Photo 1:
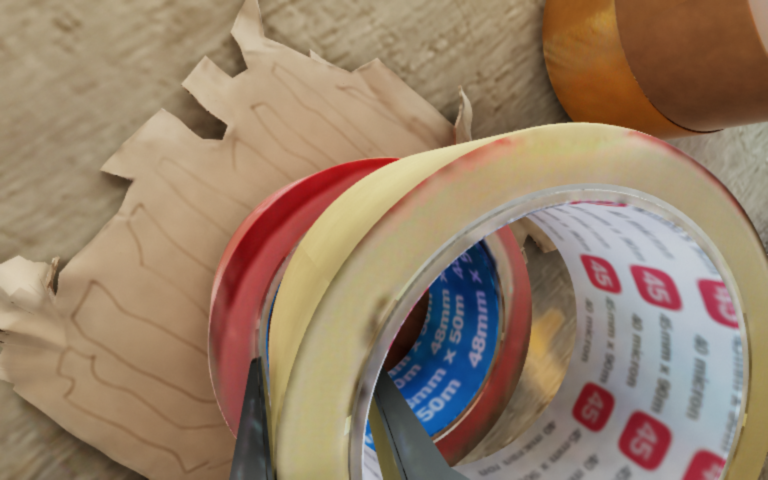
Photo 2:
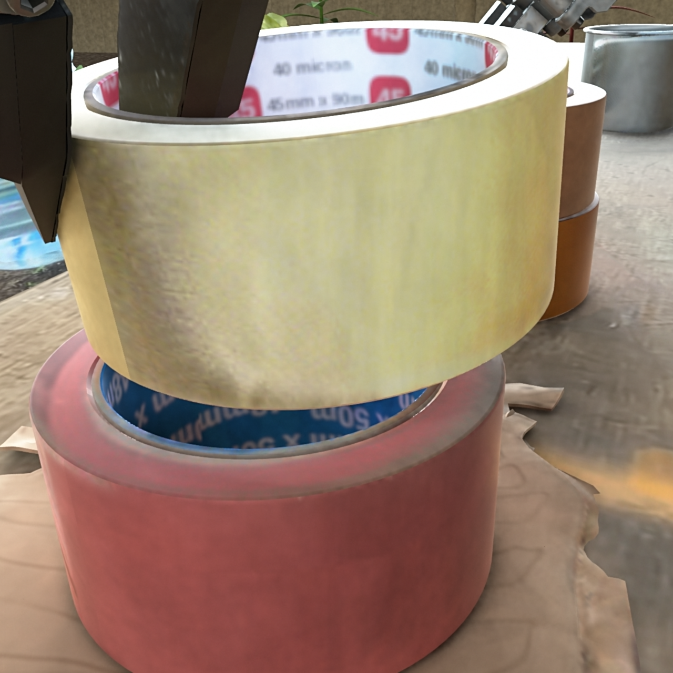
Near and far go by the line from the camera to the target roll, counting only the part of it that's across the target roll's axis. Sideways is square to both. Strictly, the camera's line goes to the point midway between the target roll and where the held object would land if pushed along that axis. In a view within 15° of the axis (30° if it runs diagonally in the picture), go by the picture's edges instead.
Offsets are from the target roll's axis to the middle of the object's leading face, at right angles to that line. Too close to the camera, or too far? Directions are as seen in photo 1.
Too far.
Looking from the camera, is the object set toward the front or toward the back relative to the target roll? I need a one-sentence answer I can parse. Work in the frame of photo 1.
It is set toward the back.
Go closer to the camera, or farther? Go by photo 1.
Closer.
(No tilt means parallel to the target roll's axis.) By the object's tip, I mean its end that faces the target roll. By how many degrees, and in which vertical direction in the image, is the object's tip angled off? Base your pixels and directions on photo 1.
5° up
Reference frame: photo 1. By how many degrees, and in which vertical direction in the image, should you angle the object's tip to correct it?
5° down
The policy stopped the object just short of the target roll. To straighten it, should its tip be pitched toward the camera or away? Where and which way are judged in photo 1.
Its tip should be pitched toward the camera.
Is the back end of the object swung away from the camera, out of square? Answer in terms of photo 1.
No
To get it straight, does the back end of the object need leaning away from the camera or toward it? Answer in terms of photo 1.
Away from the camera
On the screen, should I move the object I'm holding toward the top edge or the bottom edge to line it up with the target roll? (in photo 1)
bottom
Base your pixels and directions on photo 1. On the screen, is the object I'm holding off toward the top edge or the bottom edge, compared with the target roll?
top
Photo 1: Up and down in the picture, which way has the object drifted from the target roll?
Up
